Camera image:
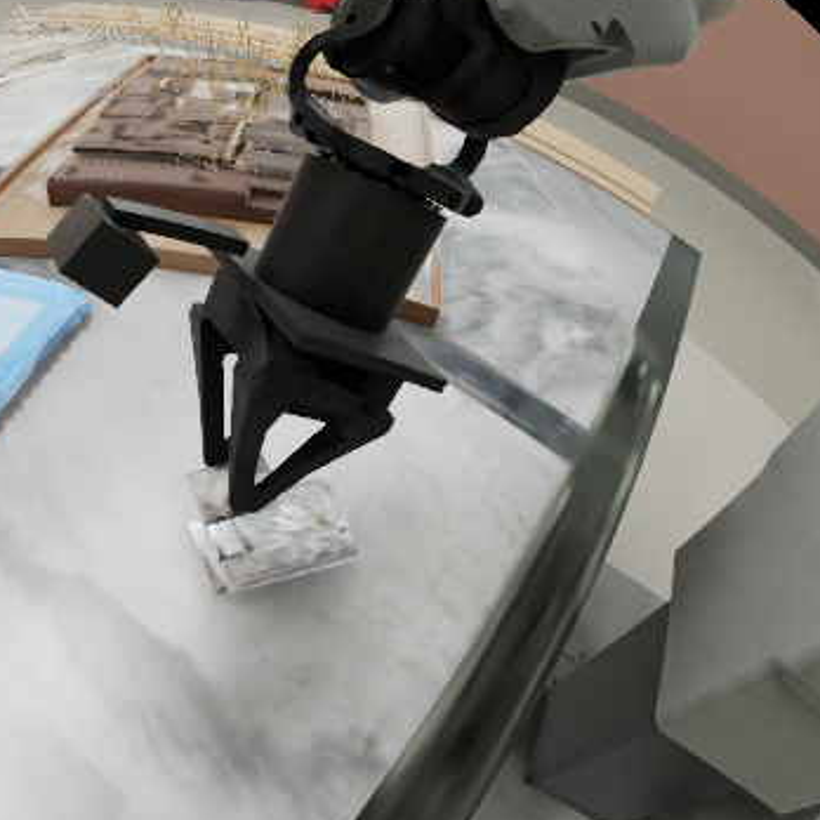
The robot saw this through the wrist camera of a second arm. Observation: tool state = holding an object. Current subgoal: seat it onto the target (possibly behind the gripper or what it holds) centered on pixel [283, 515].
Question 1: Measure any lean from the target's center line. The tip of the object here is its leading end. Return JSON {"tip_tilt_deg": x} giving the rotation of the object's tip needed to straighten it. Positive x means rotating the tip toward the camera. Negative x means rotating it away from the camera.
{"tip_tilt_deg": -7}
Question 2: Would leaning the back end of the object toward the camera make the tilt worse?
No
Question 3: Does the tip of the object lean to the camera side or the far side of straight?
It leans to the camera side, by 7°.
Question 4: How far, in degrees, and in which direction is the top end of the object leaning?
13° to the left
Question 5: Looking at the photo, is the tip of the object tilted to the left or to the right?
To the right.
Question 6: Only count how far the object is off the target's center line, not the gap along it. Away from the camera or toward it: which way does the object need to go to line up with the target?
away
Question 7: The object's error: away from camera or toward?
Toward the camera.
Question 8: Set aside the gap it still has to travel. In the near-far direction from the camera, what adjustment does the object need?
Move it farther from the camera.
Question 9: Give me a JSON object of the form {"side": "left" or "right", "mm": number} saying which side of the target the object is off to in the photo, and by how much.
{"side": "left", "mm": 25}
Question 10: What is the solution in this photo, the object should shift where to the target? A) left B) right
B
